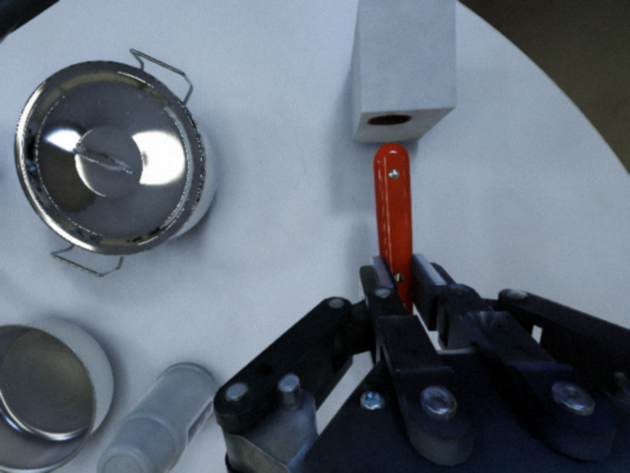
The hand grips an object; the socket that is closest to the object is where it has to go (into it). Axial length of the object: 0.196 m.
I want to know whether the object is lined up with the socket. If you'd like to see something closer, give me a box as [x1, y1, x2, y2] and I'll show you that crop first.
[300, 50, 480, 230]
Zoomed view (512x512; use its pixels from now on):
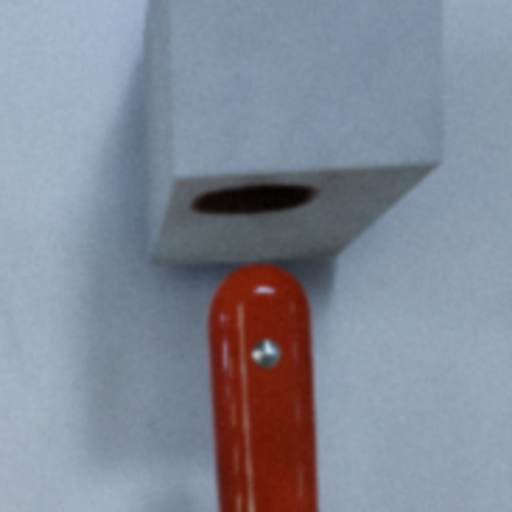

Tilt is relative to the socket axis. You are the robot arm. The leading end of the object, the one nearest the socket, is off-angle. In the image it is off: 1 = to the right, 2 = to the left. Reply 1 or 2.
2

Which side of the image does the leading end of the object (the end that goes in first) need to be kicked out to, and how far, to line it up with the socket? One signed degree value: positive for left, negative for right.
-2°
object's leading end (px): (254, 264)
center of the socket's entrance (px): (253, 200)
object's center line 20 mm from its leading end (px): (260, 378)
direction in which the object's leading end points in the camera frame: [-0.05, -1.00, -0.01]
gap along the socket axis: 12 mm
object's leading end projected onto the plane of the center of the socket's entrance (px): (253, 195)
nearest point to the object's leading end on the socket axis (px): (255, 268)
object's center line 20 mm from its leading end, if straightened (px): (257, 379)
